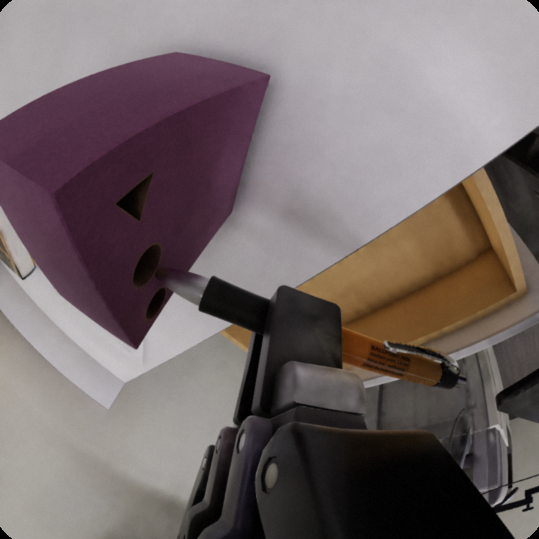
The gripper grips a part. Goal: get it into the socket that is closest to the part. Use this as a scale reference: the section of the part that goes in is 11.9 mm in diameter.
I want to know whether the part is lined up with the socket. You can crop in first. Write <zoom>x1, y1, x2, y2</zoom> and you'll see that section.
<zoom>120, 160, 300, 340</zoom>
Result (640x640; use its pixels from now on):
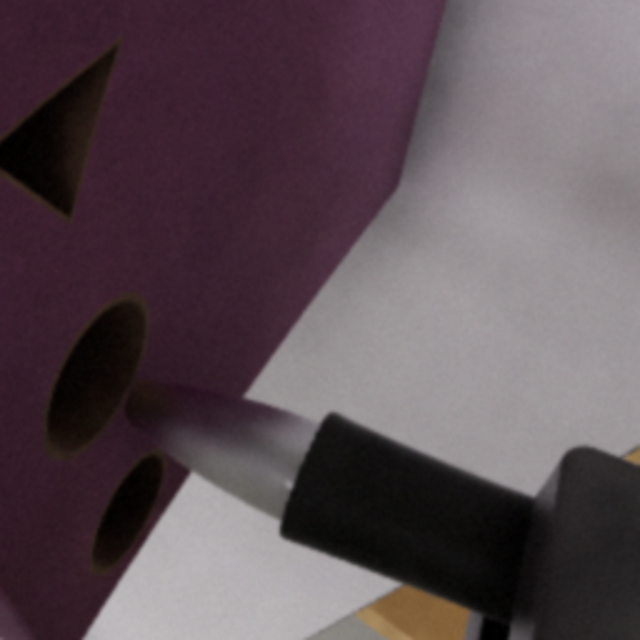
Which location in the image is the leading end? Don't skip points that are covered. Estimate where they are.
(132, 398)
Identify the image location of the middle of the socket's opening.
(98, 377)
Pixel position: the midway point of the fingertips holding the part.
(628, 554)
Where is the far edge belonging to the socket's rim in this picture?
(124, 393)
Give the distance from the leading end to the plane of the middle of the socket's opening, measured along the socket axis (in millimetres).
1.7 mm
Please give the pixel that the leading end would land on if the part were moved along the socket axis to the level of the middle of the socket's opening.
(116, 389)
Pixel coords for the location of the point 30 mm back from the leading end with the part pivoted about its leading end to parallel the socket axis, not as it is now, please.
(433, 556)
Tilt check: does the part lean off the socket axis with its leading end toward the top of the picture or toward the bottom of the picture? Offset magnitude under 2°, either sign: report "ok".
Down
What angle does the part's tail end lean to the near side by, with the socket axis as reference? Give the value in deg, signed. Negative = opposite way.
-5
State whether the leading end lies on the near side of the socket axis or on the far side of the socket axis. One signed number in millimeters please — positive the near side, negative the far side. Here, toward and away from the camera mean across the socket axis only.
-4.9
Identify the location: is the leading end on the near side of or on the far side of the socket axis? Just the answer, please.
Far side
